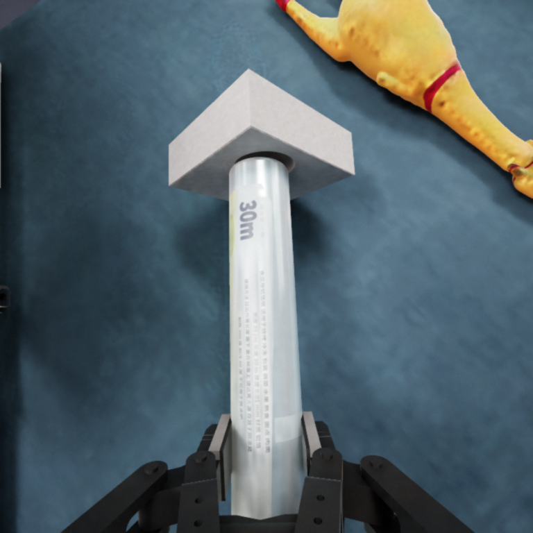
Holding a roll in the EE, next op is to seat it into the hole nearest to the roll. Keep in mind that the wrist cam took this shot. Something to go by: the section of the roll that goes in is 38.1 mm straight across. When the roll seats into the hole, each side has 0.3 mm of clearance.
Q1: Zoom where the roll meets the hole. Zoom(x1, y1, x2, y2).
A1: zoom(60, 30, 390, 360)
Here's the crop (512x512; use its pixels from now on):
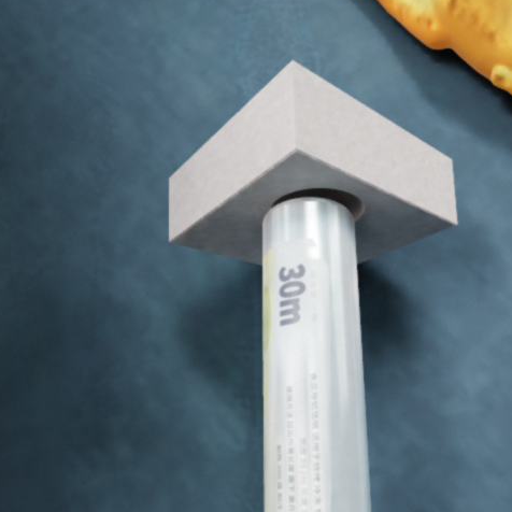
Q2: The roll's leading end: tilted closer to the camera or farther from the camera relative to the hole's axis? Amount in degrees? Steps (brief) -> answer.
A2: If it were straight, the roll would be seen about 65° from end-on
It's seen about 60° from end-on
Its tail end leans 65 - 60 = 5° closer to the camera, so its leading end points farther from the camera
Answer: farther, 5°
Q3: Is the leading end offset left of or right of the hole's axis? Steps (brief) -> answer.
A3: Leading end at (308, 220), hole at (316, 212)
Gap along the axis ≈ 1.7 mm
Pushed straight in, it lands at (308, 216)
Its miss has a component of 8.8 px left
Scale that way ≈ 2.42 px/mm
Offset = 8.8 / 2.42 = 3.6 mm
Answer: left
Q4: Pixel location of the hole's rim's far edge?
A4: (317, 232)
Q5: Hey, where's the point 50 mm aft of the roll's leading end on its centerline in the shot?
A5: (312, 335)
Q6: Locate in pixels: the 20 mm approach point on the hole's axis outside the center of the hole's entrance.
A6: (318, 259)
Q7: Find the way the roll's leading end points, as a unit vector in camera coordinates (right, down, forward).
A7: [-0.04, -0.97, 0.23]
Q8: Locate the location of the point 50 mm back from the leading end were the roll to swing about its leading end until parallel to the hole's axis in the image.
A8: (313, 338)
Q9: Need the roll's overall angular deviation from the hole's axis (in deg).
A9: 5°
